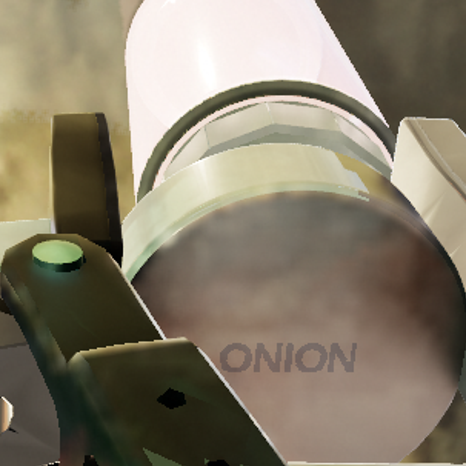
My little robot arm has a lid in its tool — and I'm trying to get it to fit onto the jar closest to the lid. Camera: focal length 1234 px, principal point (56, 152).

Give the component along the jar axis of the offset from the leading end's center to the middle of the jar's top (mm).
29 mm

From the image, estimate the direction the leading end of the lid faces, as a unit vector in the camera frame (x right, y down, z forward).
[-0.04, -0.38, 0.93]

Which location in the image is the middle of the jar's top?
(283, 240)

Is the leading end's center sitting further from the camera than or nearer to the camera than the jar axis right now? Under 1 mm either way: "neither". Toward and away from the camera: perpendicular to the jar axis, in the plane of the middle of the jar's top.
nearer

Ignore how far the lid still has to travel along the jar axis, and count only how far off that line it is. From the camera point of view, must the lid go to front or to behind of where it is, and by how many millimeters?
To behind, 8 mm

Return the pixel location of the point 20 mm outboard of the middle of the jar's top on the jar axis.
(305, 308)

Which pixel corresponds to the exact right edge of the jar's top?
(408, 206)

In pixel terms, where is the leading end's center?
(265, 302)

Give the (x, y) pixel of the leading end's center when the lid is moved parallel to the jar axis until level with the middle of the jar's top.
(240, 204)

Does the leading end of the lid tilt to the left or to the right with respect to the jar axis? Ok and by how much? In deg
left, 4°

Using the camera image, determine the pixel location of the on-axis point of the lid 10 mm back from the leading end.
(282, 344)

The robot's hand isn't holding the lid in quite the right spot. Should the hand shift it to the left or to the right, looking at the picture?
It should shift it to the right.

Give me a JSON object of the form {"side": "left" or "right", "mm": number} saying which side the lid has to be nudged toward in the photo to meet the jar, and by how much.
{"side": "right", "mm": 5}

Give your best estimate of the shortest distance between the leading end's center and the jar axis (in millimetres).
9 mm
